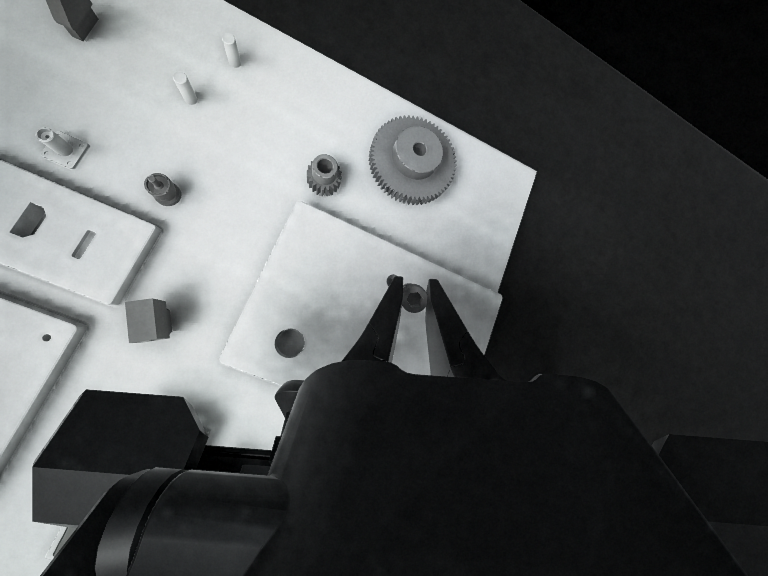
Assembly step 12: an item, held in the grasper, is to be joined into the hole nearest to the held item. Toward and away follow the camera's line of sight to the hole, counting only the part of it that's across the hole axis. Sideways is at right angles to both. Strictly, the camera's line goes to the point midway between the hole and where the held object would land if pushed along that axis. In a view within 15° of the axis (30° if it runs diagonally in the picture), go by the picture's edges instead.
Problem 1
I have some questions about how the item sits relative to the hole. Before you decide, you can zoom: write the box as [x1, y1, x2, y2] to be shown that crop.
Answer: [360, 220, 460, 320]
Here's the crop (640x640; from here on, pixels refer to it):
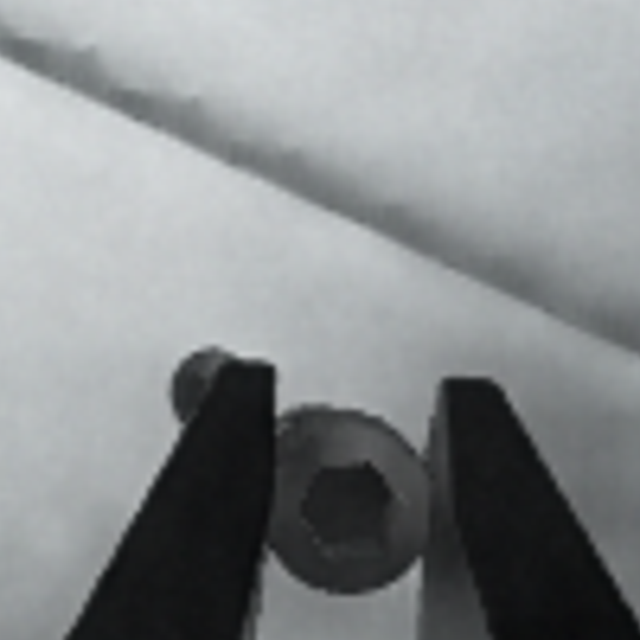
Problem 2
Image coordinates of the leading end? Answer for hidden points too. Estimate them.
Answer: (311, 449)
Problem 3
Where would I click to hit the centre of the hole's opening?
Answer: (215, 393)
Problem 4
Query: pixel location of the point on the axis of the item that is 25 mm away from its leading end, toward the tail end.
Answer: (345, 502)
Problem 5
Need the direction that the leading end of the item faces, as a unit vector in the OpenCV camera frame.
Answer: [-0.02, -0.15, 0.99]
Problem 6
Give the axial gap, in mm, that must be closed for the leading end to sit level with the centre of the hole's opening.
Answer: 30.4 mm
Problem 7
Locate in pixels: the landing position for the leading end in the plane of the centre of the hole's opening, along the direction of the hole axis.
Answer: (222, 487)
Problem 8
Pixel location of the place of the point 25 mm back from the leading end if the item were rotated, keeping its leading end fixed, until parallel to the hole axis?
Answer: (411, 406)
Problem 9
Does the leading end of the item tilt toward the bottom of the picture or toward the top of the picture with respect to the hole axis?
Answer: Up
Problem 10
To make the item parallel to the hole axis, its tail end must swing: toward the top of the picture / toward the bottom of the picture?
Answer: Up
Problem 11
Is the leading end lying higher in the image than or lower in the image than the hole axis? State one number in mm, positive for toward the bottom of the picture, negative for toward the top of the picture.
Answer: 8.6
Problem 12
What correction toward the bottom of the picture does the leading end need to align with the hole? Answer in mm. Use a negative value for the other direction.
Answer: -8.6
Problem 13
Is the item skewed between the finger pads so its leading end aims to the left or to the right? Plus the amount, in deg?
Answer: Left, 3 degrees
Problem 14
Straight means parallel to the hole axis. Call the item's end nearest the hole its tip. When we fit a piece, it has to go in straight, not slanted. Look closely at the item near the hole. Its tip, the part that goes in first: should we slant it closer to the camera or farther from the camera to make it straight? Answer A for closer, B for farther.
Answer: A
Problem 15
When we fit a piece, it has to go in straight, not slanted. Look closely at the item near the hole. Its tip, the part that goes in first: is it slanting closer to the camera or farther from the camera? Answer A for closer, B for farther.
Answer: B
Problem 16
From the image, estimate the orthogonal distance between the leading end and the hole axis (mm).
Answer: 9.5 mm
